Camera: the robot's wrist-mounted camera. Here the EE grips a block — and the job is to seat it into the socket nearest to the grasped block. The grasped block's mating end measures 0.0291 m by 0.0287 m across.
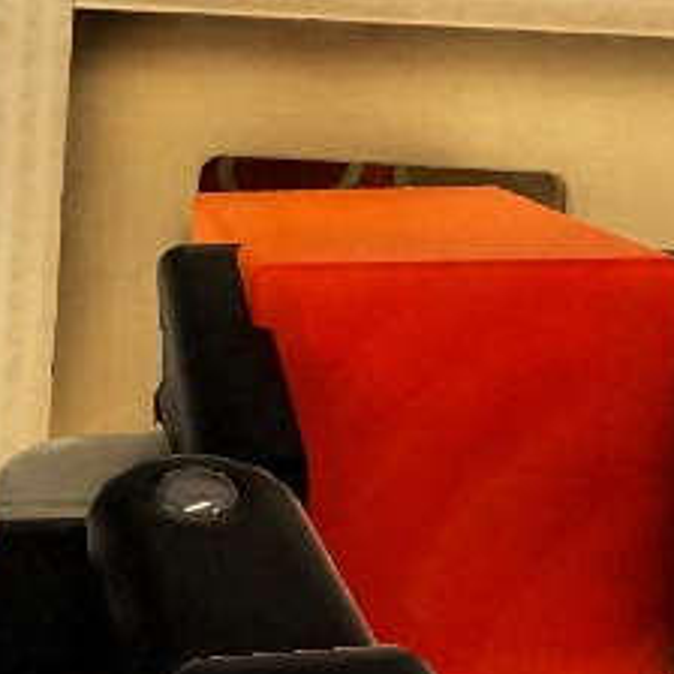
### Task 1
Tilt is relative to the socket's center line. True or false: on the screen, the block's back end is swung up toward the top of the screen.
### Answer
True
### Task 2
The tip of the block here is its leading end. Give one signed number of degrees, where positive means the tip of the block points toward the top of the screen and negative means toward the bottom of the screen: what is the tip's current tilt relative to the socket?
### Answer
-5
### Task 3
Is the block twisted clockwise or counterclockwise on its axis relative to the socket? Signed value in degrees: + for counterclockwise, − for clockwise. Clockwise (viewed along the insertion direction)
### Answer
5
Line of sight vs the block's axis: 11°
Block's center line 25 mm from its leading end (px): (390, 388)
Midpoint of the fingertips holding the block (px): (423, 360)
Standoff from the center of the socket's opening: 6.5 mm
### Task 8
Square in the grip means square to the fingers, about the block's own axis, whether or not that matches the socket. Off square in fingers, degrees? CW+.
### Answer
-2°
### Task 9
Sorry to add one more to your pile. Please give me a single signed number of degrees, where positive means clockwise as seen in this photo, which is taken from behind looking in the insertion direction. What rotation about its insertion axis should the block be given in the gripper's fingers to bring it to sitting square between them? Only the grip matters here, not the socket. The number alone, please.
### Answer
2
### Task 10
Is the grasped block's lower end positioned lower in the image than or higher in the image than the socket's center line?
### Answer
Higher
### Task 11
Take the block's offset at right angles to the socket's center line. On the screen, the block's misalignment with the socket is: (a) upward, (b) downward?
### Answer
(a) upward
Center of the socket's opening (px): (370, 344)
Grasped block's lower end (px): (349, 343)
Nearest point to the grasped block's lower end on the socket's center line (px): (380, 360)
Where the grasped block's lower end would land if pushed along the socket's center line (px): (340, 328)
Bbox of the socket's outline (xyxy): [176, 153, 569, 530]
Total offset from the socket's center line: 3.3 mm
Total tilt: 5°
